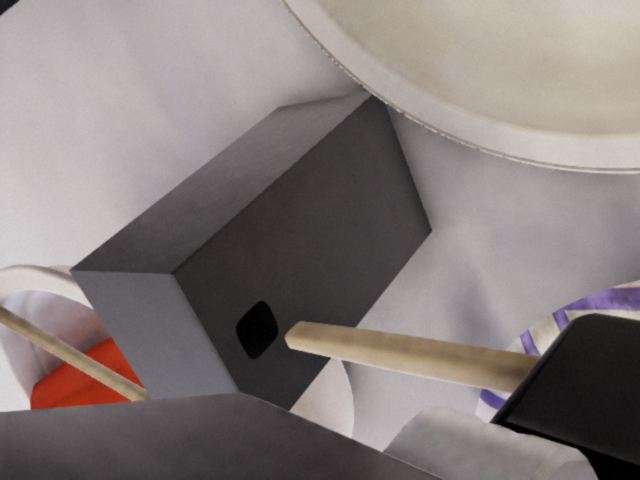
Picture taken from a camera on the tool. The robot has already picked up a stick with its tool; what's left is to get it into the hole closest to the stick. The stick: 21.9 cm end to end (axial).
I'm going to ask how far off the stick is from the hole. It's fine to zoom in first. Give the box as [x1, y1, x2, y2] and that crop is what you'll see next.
[130, 190, 420, 480]
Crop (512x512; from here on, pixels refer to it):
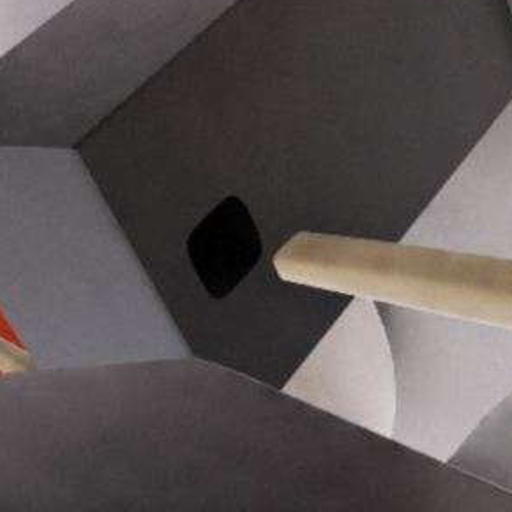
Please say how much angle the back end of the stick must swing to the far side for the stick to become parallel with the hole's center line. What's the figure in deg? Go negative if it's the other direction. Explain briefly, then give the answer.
If it were straight, the stick would be seen about 47° from end-on
It's seen about 42° from end-on
Its back end leans 47 - 42 = 5° to the near side, so its leading end points to the far side
So: 5
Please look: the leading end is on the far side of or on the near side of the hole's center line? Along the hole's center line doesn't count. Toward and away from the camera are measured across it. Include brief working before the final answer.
Leading end at (290, 255), hole at (225, 247)
Gap along the axis ≈ 16.3 mm
Pushed straight in, it lands at (184, 243)
Its miss has a component of 41.1 px to the near side
Scale that way ≈ 6.34 px/mm
Offset = 41.1 / 6.34 = 6.5 mm
So: Near side
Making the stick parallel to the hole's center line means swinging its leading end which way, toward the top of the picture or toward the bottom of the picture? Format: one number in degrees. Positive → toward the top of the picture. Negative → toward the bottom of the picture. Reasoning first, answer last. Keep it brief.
Leading end at (290, 255)
20 mm back along its center line: (431, 279)
If it were straight, that would be at (446, 271)
The difference has a component of 9.3 px toward the bottom of the picture
At about 10.78 px/mm, that's 9.3 / 10.78 = 0.9 mm
Its back end leans asin(0.9 / 20) = 3° that way, so its leading end points toward the top of the picture
So: -3
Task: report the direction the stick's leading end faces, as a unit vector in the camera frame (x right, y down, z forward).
[-0.68, -0.02, 0.73]
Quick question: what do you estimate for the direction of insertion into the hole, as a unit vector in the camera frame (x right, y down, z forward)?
[-0.75, 0.01, 0.66]
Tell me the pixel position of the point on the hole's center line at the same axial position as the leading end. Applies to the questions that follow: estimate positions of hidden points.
(331, 258)
